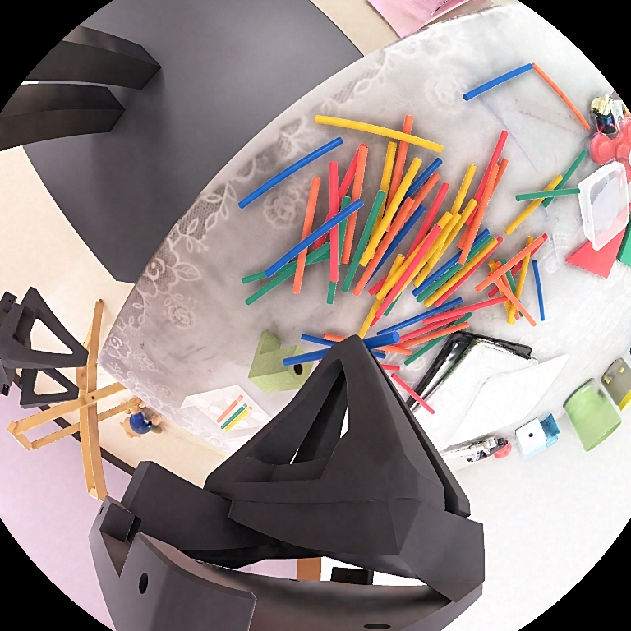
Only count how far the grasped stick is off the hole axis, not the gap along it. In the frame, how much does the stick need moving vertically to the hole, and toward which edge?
5 mm, toward the bottom edge
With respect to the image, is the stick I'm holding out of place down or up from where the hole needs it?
up
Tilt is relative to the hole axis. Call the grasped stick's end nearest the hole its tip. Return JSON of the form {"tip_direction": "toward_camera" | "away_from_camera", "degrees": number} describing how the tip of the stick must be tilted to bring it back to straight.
{"tip_direction": "toward_camera", "degrees": 12}
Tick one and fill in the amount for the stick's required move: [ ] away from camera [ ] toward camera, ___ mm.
Away from camera, 10 mm
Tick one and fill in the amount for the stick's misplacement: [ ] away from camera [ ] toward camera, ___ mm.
Toward camera, 10 mm
